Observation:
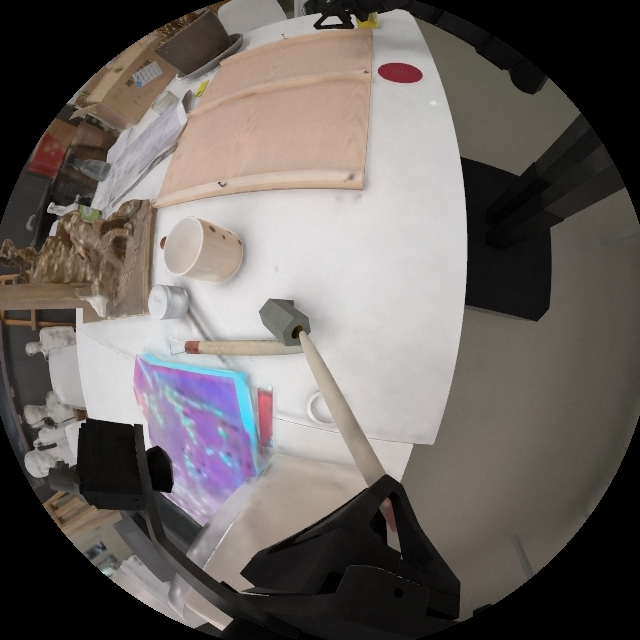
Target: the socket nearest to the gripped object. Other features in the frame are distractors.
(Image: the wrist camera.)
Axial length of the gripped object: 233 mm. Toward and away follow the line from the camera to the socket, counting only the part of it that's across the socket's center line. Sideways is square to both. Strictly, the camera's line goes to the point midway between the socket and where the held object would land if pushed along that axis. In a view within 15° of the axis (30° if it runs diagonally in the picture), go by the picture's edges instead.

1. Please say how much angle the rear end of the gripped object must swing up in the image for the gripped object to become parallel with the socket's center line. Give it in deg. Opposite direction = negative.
15.4
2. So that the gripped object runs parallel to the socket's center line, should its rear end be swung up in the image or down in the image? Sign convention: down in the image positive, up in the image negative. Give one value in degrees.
-15.4
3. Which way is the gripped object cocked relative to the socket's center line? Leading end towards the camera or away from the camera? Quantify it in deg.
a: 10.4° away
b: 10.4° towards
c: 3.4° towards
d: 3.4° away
a
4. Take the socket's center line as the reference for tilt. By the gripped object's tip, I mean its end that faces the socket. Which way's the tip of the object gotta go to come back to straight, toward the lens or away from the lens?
Toward
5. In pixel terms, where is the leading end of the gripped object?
(301, 333)
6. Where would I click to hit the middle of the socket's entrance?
(297, 332)
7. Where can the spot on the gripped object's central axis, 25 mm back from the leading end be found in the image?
(308, 347)
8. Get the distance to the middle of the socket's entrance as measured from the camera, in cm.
24.3 cm
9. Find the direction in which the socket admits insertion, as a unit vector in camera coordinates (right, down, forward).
[-0.62, -0.42, 0.66]
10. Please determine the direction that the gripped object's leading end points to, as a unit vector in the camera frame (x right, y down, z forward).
[-0.34, -0.52, 0.78]
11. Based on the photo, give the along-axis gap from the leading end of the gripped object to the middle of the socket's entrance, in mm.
6.6
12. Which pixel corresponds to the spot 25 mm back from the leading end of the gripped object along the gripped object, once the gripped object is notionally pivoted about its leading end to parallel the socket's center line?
(316, 344)
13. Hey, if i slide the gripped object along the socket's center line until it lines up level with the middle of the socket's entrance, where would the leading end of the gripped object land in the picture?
(298, 330)
